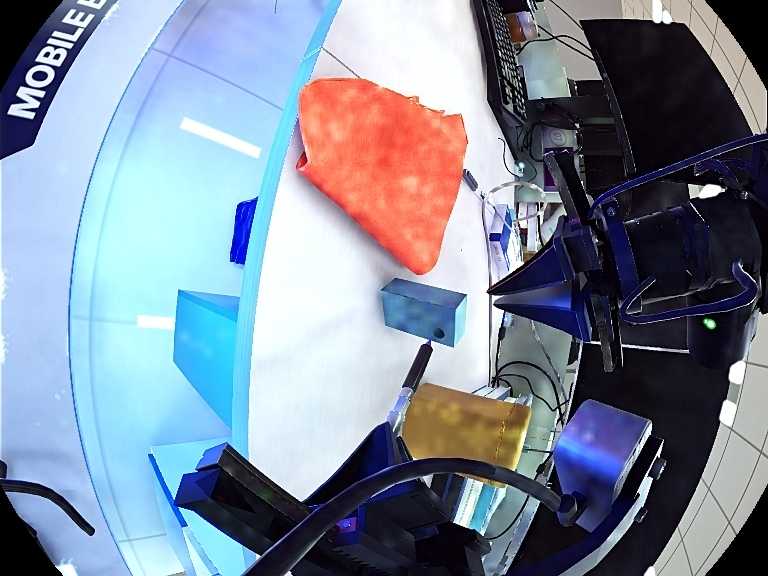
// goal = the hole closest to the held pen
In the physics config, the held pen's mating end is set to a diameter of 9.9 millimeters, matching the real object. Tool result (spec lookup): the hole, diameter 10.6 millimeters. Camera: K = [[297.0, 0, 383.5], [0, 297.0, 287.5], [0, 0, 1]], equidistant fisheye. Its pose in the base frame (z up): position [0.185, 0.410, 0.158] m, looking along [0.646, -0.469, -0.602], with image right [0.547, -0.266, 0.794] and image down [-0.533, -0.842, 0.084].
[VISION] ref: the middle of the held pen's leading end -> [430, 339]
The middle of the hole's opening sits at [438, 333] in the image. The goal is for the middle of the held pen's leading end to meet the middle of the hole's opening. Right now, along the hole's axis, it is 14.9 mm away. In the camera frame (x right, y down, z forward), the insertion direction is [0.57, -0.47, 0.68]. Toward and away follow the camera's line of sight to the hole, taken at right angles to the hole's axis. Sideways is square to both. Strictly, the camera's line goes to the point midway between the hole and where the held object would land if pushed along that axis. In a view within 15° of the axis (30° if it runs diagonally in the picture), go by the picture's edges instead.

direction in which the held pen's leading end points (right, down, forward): [0.38, -0.50, 0.78]
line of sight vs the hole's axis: 46.1 degrees
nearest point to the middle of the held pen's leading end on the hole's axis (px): [430, 344]
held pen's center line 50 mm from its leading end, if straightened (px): [394, 383]
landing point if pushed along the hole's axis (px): [438, 328]

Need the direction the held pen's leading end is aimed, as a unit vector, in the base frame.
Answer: [0.98, -0.04, -0.21]

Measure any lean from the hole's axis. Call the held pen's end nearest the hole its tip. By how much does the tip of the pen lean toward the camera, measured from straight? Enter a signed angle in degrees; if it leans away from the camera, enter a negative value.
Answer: -5.9°

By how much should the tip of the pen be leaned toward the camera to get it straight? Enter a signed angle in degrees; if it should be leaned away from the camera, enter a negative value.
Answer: 5.9°

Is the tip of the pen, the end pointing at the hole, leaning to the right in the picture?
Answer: No

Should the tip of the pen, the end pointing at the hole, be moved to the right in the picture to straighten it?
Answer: Yes

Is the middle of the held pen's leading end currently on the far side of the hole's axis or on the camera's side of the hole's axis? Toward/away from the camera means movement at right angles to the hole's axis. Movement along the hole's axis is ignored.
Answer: camera's side

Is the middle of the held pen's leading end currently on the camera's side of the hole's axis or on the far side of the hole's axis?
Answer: camera's side
